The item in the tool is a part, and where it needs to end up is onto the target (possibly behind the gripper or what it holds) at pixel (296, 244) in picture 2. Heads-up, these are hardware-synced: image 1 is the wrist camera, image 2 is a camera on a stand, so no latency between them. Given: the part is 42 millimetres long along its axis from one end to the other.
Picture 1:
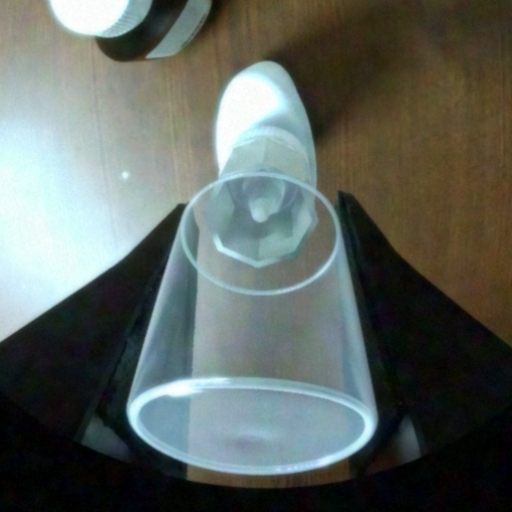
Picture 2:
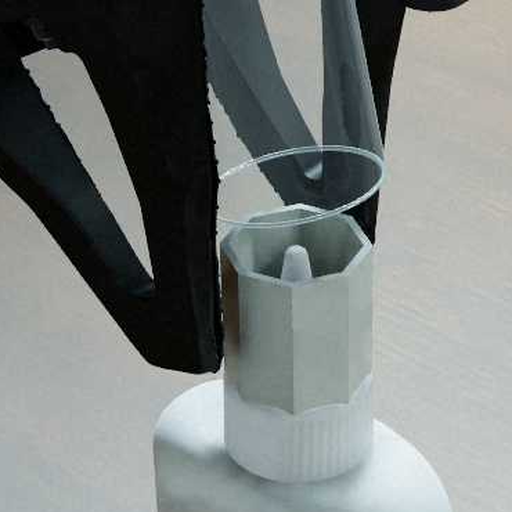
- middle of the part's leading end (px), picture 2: (294, 187)
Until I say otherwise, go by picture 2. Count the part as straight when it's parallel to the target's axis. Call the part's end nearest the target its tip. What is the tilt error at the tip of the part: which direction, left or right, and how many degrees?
Right, 10°
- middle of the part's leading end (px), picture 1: (260, 239)
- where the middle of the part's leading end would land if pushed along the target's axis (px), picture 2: (295, 246)
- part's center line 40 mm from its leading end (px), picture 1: (251, 429)
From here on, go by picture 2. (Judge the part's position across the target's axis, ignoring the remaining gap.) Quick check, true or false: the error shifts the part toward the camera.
True
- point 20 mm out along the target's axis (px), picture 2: (294, 141)
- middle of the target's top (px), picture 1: (260, 217)
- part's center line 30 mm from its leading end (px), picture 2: (260, 16)
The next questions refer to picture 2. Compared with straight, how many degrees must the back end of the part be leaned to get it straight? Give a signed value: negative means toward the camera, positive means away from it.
-9°
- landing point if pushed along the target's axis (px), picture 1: (262, 216)
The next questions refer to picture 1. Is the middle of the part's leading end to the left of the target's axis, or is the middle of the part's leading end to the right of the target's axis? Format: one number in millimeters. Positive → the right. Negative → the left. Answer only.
+0.6
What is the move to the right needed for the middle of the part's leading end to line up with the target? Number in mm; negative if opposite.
-0.6
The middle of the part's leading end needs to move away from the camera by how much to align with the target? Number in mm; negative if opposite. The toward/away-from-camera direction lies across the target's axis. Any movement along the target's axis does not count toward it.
+0.4
